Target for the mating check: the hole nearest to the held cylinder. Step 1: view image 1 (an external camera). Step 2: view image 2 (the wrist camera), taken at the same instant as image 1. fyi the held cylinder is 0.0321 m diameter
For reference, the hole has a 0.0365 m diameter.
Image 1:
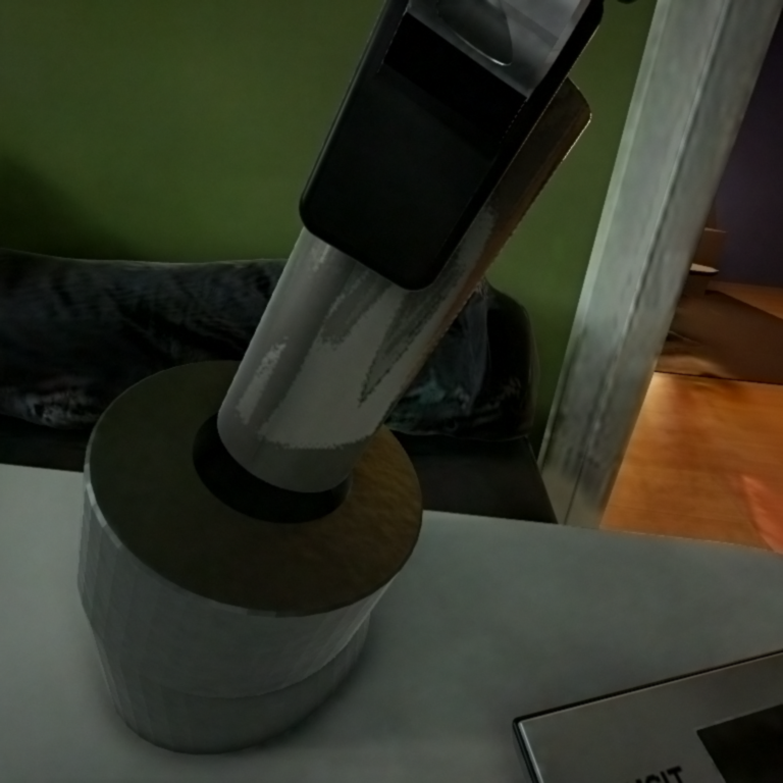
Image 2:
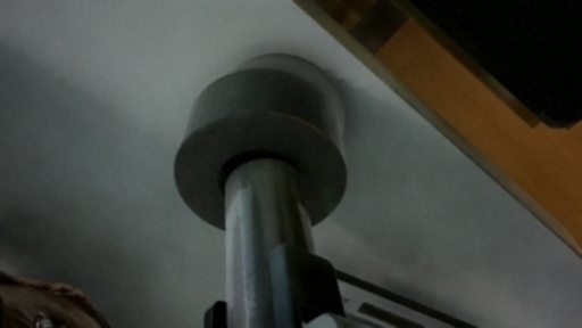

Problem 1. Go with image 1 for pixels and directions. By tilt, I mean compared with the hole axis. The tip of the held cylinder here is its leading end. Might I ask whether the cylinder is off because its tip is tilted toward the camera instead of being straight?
Yes
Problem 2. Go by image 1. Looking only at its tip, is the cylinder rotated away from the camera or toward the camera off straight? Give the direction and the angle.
Toward the camera, 4°
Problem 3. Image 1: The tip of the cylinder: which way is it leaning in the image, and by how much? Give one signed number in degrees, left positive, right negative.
6°
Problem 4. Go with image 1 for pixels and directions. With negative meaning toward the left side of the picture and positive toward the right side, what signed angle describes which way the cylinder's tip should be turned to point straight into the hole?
+6°
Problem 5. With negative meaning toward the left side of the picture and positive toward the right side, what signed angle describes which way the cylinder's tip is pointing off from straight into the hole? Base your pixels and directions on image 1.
-6°
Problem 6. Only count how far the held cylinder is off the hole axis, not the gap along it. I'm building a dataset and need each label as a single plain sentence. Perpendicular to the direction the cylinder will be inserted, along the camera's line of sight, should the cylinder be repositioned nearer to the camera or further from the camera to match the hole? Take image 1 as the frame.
It should be repositioned nearer to the camera.
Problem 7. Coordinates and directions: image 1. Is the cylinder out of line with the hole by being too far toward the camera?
No
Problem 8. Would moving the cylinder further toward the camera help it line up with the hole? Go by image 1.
Yes
